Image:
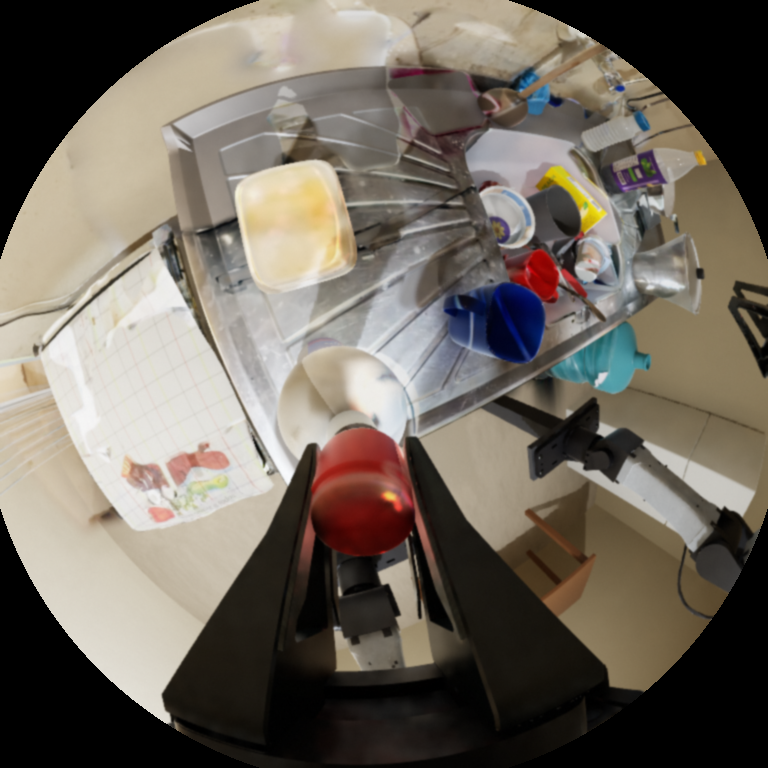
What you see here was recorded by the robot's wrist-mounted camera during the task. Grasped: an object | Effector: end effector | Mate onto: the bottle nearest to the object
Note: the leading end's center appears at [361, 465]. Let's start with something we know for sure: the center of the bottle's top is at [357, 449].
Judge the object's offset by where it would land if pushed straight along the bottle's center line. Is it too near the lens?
Yes
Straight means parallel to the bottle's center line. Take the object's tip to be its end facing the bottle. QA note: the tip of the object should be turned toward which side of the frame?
Left
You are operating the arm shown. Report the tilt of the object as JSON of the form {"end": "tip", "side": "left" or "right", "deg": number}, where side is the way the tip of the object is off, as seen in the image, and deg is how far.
{"end": "tip", "side": "right", "deg": 10}
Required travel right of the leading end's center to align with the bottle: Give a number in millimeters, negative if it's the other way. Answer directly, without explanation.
0.5
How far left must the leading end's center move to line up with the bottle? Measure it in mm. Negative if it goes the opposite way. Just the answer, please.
-0.5
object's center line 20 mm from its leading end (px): [362, 502]
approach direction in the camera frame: [-0.26, -0.21, 0.94]
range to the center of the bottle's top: 11.1 cm
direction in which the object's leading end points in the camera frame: [-0.08, -0.24, 0.97]
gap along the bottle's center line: 18.7 mm
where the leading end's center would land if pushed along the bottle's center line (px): [352, 442]
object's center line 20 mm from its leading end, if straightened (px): [376, 500]
